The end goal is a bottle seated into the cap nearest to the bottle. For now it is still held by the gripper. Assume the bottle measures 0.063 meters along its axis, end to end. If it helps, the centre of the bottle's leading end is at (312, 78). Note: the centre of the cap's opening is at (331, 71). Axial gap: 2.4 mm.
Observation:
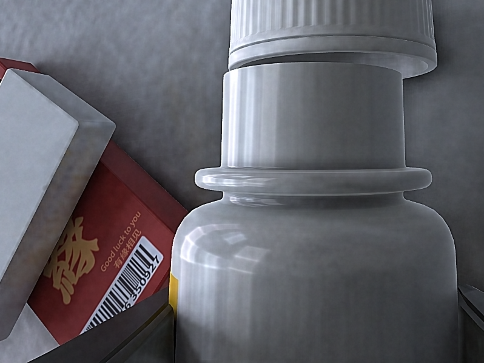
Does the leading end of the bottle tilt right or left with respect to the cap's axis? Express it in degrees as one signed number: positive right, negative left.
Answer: 0.6
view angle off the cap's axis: 80.6 deg
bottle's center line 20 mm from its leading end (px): (313, 226)
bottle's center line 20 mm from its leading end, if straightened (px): (314, 225)
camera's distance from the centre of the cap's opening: 7.6 cm
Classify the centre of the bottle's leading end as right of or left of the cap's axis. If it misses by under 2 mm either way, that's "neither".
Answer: left
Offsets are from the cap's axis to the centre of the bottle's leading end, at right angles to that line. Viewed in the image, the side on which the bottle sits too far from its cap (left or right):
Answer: Left
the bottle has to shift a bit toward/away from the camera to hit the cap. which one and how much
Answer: away, 8.4 mm
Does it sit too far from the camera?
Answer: No.
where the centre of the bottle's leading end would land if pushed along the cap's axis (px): (312, 61)
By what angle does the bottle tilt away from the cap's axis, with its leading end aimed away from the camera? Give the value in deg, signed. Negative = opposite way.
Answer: 0.3
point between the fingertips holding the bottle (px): (314, 330)
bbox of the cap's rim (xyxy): [237, 52, 428, 84]
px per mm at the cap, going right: 6.3
